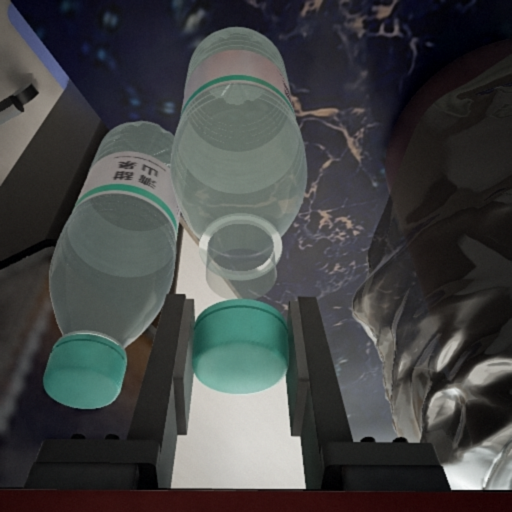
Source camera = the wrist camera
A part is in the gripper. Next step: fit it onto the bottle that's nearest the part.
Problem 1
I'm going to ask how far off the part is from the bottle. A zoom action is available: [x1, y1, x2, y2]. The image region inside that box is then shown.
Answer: [140, 180, 400, 440]
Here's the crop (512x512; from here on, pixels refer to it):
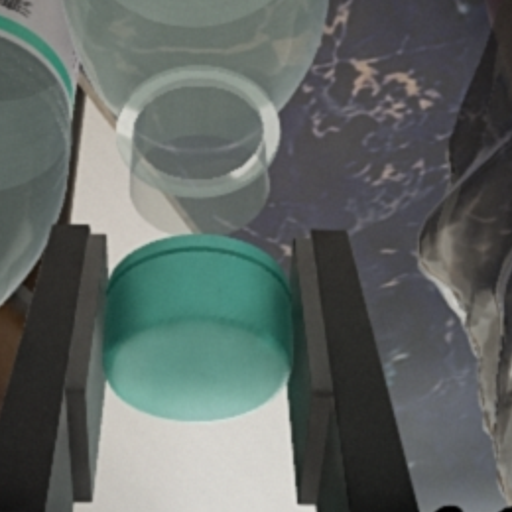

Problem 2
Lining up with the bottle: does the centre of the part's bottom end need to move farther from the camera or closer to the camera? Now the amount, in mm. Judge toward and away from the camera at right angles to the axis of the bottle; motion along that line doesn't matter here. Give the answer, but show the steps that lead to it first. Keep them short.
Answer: Leading end at [198, 296], bottle at [198, 138]
Gap along the axis ≈ 28.2 mm
Pushed straight on, it lands at [196, 191]
Its miss has a component of 52.1 px farther from the camera
Scale that way ≈ 3.81 px/mm
Offset = 52.1 / 3.81 = 13.7 mm
Answer: Closer, 13.7 mm

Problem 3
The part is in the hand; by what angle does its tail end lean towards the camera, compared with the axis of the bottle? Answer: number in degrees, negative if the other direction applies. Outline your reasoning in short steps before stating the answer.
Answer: Leading end at [198, 296]
10 mm back along its center line: [197, 341]
If it were straight, that would be at [199, 339]
The difference has a component of 1.7 px farther from the camera
At about 3.7 px/mm, that's 1.7 / 3.7 = 0.5 mm
Its tail end leans asin(0.5 / 10) = 3° that way, so its leading end points closer to the camera
Answer: -3
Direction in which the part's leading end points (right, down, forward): [-0.02, -0.68, 0.74]
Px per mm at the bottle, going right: 5.2
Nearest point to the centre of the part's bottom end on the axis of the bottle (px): [200, 242]
